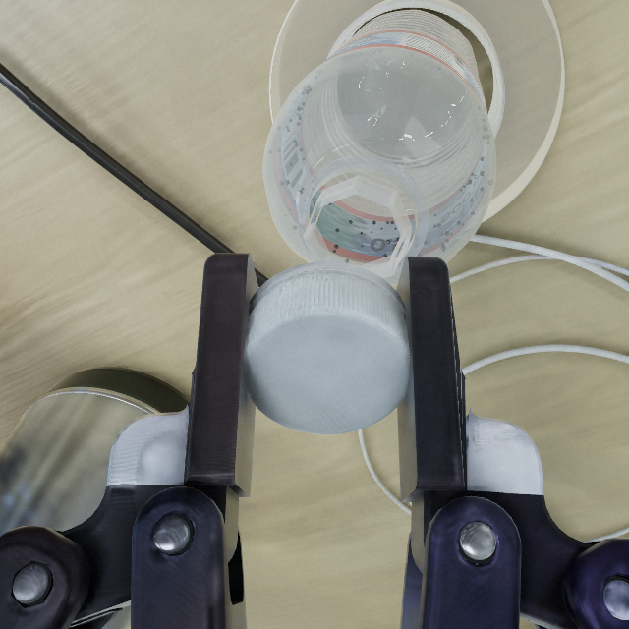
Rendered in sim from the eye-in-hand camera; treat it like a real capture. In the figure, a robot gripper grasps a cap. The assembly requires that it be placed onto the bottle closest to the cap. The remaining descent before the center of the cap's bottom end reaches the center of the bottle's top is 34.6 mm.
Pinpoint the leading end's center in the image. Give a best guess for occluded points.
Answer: (326, 330)
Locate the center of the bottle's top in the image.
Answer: (355, 239)
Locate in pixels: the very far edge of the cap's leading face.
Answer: (306, 388)
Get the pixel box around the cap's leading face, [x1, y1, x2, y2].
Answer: [243, 260, 409, 390]
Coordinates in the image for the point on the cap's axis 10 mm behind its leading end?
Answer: (326, 369)
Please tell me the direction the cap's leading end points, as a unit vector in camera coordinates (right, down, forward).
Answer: [0.02, -0.61, 0.80]
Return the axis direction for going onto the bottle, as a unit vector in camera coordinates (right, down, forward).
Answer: [0.19, -0.50, 0.85]
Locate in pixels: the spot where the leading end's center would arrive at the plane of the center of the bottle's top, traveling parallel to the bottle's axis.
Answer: (352, 249)
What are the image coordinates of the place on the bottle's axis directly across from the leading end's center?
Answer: (329, 319)
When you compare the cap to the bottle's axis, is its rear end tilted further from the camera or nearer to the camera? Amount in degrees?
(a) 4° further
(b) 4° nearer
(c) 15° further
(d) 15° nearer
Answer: a
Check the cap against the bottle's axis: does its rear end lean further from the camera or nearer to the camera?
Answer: Further
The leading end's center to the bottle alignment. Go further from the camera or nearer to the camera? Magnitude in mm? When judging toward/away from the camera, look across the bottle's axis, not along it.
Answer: 2 mm nearer
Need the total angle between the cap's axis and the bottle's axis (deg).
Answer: 12
